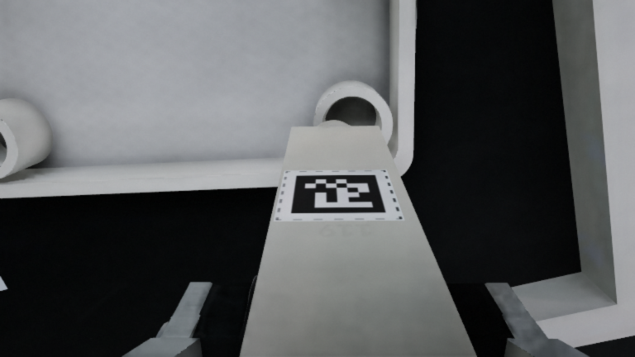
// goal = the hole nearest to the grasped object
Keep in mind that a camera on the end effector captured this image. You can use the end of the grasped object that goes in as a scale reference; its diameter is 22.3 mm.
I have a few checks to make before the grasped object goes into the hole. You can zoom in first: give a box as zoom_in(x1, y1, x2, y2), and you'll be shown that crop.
zoom_in(220, 40, 450, 270)
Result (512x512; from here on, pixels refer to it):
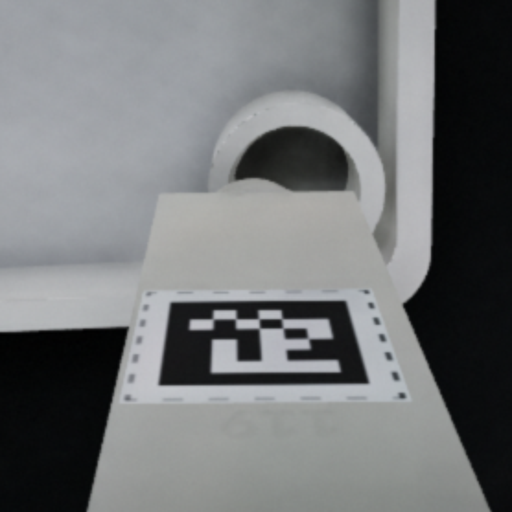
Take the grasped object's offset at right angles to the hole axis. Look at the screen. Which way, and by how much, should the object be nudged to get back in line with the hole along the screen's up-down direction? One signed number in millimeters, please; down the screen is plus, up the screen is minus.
-6.6 mm
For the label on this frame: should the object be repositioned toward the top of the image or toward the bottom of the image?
Top
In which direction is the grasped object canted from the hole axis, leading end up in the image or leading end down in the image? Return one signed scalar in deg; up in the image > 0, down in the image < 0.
+6
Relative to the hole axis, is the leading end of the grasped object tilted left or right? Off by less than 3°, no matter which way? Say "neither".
neither
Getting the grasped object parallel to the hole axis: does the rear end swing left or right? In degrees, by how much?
1° left
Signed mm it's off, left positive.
7.5 mm
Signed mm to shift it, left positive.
-7.5 mm
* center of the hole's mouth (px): (293, 192)
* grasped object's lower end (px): (252, 229)
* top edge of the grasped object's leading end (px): (253, 176)
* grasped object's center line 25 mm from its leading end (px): (256, 280)
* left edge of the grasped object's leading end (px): (197, 229)
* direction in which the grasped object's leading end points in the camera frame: [0.01, -0.40, 0.91]
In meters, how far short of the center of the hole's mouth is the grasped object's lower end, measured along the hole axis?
Can't tell exactly from nearly end-on: roughly 0.0000 to 0.0070 m. A side view would help.
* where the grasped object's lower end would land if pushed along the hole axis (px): (252, 226)
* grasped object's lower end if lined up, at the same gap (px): (294, 194)
